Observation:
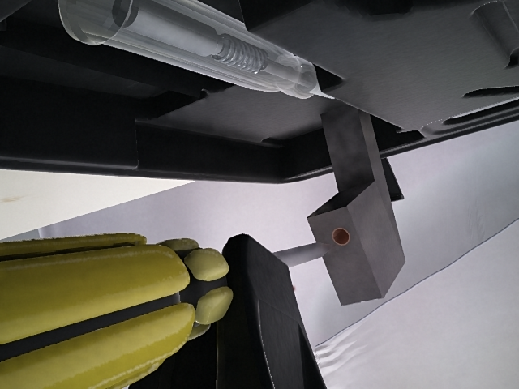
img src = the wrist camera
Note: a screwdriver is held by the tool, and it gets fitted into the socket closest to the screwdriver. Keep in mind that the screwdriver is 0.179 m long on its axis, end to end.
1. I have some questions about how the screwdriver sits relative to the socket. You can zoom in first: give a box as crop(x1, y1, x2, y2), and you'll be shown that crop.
crop(290, 210, 400, 320)
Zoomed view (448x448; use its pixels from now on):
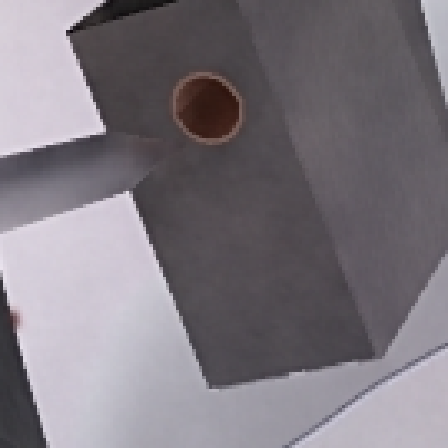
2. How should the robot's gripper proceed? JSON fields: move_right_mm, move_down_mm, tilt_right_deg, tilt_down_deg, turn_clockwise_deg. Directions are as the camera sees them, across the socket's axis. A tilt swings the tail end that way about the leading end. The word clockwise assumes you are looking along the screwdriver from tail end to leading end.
{"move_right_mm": 2.3, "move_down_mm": -2.1, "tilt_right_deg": -3, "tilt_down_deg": 17, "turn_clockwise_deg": 0}
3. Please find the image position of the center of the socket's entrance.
(207, 108)
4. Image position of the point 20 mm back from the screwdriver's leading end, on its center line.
(83, 171)
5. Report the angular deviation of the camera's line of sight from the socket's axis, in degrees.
28 deg
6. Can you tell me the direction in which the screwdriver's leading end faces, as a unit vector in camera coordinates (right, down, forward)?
[0.39, 0.01, 0.92]
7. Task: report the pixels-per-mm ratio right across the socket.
11.4
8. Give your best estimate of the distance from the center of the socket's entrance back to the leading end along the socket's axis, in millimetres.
6.1 mm
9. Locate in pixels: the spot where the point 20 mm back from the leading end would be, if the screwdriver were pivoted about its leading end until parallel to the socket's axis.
(64, 242)
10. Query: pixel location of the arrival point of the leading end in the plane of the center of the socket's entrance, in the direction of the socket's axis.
(180, 126)
